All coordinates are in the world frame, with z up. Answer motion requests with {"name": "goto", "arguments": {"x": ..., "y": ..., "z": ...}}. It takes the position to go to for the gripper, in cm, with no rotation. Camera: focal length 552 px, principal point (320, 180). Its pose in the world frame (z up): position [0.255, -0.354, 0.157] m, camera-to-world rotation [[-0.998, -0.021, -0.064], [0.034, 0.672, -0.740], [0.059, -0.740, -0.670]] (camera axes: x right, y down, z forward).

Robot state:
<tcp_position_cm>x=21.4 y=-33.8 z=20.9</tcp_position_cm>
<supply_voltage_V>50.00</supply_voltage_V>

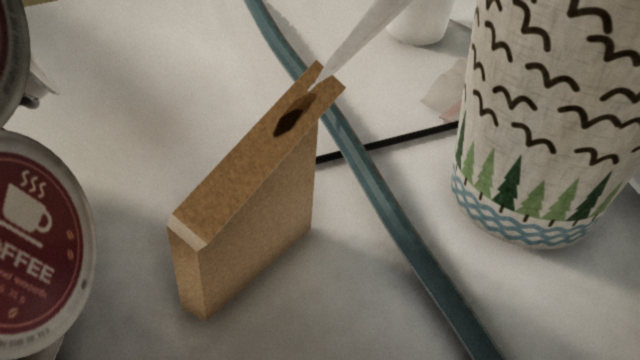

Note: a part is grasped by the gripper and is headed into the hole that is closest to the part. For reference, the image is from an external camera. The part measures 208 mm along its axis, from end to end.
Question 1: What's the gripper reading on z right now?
20.9 cm
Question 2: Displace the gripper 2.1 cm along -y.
{"name": "goto", "arguments": {"x": 21.4, "y": -35.9, "z": 20.9}}
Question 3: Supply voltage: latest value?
50.00 V
